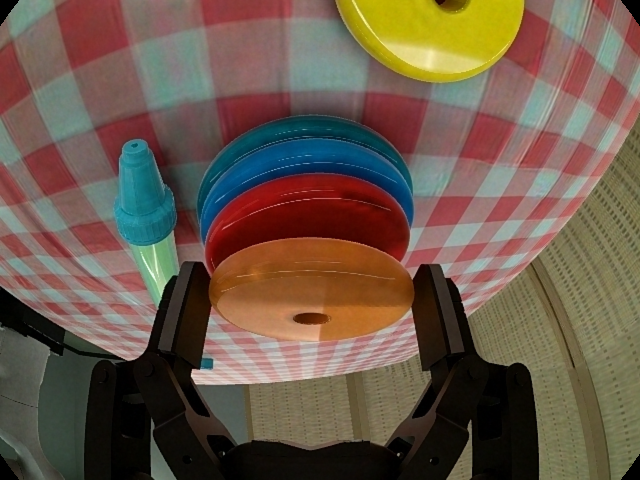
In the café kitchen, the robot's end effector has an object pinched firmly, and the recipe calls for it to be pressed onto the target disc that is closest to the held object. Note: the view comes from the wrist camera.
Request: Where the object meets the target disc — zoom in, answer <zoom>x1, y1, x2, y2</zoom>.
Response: <zoom>120, 40, 450, 370</zoom>
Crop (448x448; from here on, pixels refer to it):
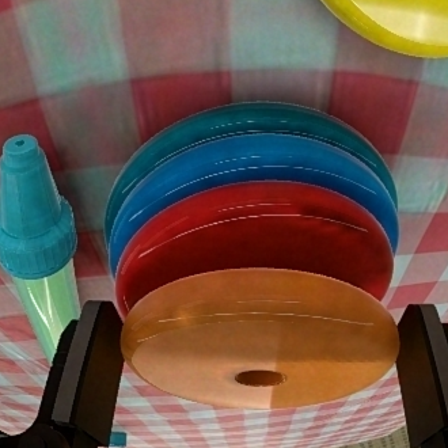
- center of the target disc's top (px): (259, 311)
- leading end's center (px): (260, 341)
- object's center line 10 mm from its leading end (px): (259, 370)
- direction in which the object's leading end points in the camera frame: [-0.01, -0.81, 0.59]
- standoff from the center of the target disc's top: 10.9 mm
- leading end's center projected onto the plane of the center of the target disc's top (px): (256, 313)
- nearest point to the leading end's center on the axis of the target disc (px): (263, 340)
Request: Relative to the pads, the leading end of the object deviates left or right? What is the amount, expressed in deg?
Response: 0 deg
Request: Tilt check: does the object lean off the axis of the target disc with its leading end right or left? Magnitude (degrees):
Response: right, 8 deg
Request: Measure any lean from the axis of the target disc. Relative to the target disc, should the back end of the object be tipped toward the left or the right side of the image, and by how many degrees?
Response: Toward the right side, 8 degrees
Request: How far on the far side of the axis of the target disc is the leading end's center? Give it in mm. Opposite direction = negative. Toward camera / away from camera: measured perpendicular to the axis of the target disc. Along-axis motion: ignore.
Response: 1.1
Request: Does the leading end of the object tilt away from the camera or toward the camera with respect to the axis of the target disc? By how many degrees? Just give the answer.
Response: 0 deg
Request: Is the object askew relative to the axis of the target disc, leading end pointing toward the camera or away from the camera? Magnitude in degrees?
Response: 0 deg
